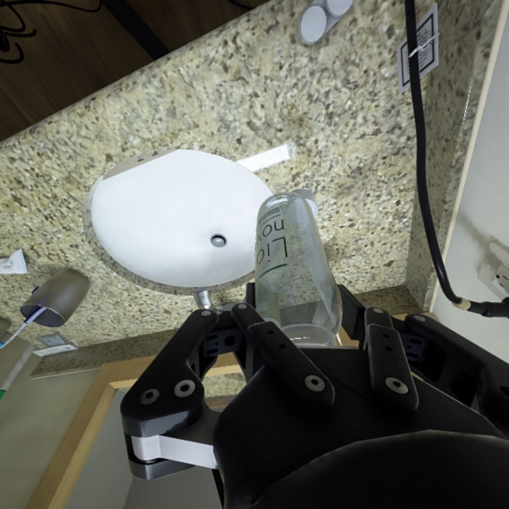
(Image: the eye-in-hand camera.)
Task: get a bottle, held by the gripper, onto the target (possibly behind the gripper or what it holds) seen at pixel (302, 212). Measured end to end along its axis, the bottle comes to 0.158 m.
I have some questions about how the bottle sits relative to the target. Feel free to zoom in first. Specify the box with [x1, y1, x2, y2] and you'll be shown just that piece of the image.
[220, 160, 360, 300]
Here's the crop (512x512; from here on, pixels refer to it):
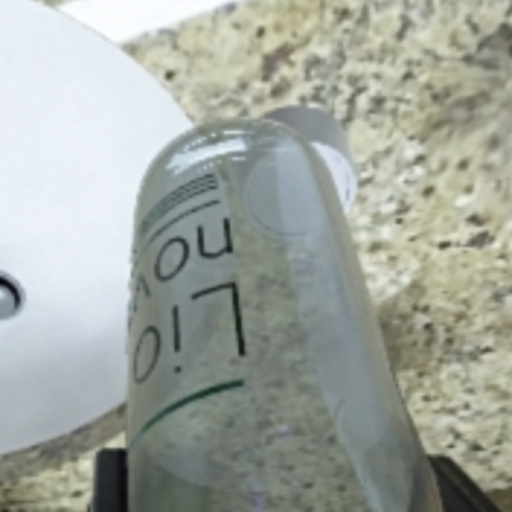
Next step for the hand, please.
Tilt the bottle's rear end 5° towards the camera, pivoting on its leading end. Move the bottle 18.4 mm right and 5.9 mm away from the camera. Then slide it straight on.
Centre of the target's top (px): (298,193)
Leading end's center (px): (233,200)
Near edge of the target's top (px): (288,142)
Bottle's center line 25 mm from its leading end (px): (240,256)
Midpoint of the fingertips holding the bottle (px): (264,484)
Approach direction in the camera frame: [0.02, -0.64, 0.77]
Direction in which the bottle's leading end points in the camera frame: [0.02, -0.71, 0.71]
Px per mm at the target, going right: 3.6
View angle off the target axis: 31°
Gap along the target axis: 4.9 mm
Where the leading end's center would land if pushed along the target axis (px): (231,192)
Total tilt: 5°
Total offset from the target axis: 19.4 mm
